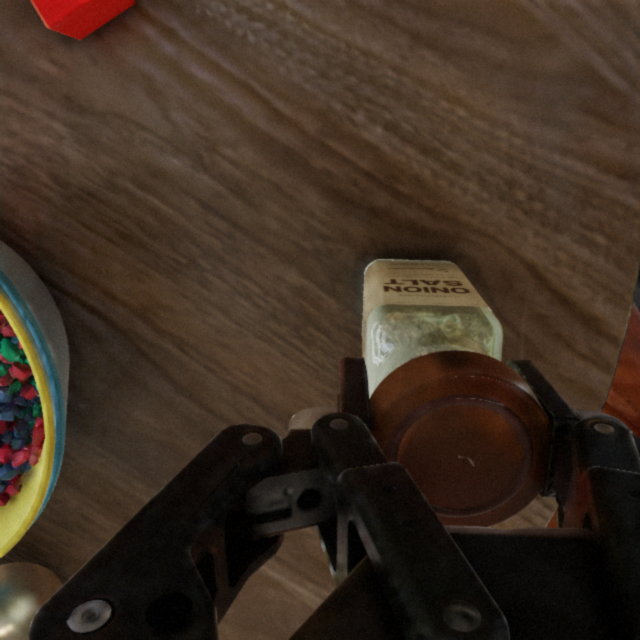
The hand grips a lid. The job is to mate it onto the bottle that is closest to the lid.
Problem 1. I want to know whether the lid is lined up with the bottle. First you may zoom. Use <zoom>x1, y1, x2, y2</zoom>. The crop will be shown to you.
<zoom>290, 320, 570, 600</zoom>
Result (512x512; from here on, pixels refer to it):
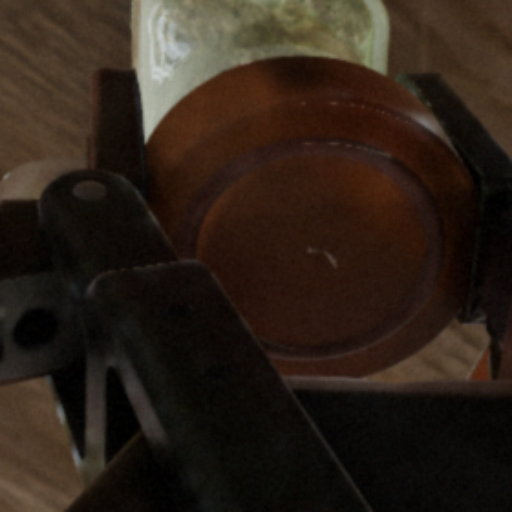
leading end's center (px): (293, 201)
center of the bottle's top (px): (276, 157)
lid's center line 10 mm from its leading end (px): (306, 243)
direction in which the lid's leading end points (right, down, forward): [0.03, -0.37, 0.93]
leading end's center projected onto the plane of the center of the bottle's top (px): (272, 136)

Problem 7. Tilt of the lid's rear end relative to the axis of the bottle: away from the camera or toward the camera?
away

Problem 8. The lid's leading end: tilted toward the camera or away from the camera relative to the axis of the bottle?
toward

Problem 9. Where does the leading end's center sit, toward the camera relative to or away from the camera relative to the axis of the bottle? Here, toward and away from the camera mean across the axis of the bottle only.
toward

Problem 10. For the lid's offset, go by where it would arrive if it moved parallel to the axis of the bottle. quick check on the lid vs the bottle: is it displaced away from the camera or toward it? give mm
toward the camera, 4 mm
